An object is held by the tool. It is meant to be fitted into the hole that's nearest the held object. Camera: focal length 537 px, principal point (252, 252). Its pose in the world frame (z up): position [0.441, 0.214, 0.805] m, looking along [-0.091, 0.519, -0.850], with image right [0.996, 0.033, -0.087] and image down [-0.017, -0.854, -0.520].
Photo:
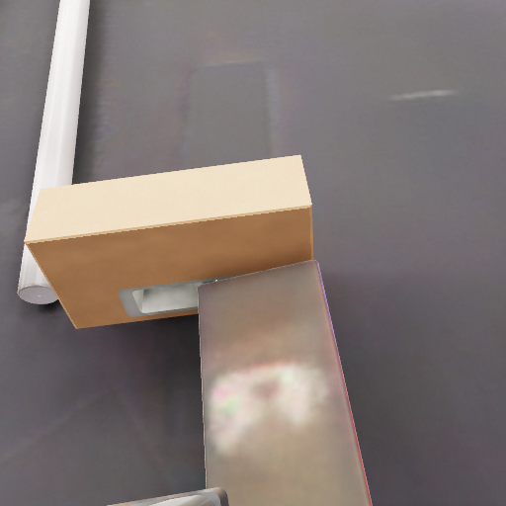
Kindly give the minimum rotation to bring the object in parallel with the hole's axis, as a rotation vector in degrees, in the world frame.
[-5, -1, -1]

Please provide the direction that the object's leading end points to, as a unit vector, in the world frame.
[-0.14, 0.98, -0.11]

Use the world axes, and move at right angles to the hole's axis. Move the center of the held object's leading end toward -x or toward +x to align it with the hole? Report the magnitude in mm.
-x, 28.5 mm

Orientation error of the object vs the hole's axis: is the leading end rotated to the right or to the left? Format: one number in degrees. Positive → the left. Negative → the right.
1

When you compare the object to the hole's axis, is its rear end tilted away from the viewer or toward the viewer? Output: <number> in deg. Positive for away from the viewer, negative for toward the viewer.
5

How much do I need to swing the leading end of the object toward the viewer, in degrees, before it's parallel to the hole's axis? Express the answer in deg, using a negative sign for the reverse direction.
-5

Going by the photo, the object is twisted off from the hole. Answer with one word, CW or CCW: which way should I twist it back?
CW

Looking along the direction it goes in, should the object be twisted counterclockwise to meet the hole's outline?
No.

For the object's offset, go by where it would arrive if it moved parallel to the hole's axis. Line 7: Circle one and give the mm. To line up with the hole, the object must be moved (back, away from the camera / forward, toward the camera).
Back, away from the camera, 10.2 mm

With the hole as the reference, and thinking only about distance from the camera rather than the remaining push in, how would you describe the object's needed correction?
Further from the camera
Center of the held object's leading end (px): (259, 280)
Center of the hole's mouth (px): (195, 295)
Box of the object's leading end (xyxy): [196, 256, 321, 301]
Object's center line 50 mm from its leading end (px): (273, 390)
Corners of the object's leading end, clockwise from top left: (196, 282), (316, 256), (321, 277), (207, 301)
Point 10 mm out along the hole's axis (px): (195, 313)
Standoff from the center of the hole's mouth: 2.1 mm
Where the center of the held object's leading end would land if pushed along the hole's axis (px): (259, 276)
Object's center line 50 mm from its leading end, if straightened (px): (271, 385)
